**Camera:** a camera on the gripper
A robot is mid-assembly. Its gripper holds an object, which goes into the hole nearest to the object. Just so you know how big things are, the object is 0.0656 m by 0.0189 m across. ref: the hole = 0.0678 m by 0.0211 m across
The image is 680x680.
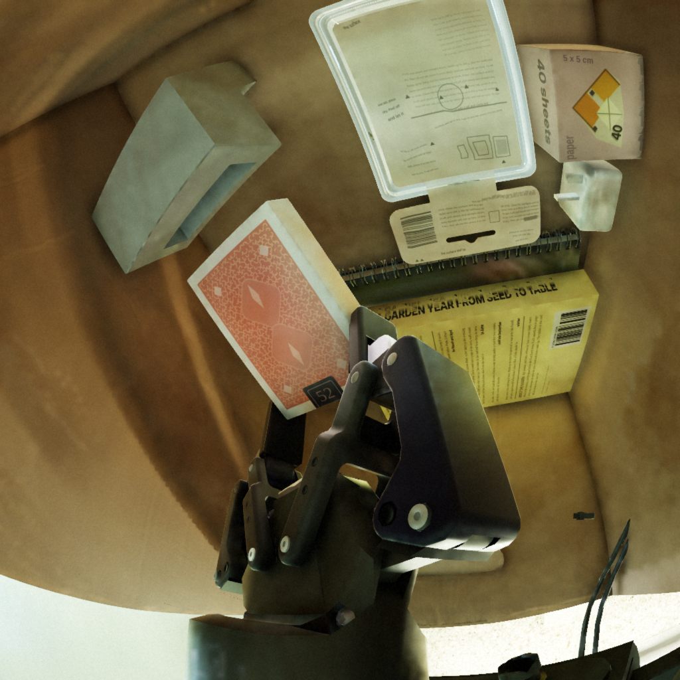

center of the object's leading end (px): x=232, y=240
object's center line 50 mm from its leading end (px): x=289, y=324
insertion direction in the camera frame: [-0.57, -0.79, -0.21]
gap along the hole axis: 24.7 mm
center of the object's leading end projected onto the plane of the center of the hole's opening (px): x=205, y=202
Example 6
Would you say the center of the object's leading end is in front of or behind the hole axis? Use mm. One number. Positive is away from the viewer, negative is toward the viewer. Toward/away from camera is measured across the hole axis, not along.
-6.7
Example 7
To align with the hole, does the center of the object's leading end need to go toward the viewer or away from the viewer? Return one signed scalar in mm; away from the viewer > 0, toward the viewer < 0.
6.7
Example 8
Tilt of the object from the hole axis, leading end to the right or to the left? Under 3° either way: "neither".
neither
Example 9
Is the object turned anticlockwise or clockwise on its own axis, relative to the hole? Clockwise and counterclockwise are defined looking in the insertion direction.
clockwise
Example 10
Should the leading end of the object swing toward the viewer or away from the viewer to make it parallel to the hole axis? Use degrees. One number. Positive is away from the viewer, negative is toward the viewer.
-1
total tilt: 2°
